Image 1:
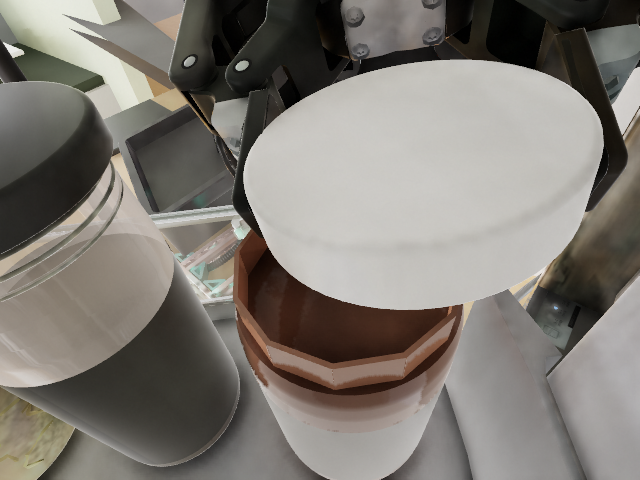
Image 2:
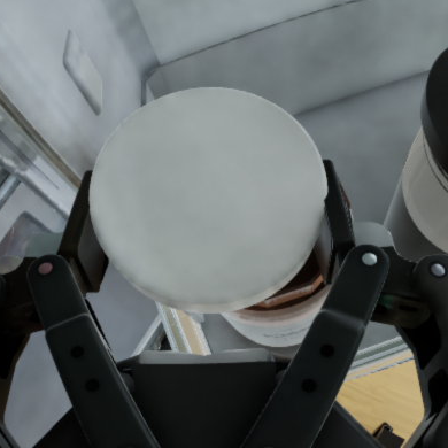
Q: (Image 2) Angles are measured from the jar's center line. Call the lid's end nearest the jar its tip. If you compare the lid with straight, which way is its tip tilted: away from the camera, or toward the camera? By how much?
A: Away from the camera, 5 degrees
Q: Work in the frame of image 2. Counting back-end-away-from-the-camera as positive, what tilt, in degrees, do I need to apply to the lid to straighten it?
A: 5 degrees
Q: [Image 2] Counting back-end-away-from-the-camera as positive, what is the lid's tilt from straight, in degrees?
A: -5 degrees
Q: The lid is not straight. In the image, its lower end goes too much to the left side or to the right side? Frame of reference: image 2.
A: left
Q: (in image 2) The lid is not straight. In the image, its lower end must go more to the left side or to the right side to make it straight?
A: right
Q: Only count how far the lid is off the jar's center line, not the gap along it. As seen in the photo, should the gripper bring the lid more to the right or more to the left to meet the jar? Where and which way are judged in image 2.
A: It should bring it more to the right.
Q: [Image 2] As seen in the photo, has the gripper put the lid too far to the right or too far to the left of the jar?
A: It has put it too far to the left.
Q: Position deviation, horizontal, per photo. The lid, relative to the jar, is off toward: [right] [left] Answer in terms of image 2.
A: Left
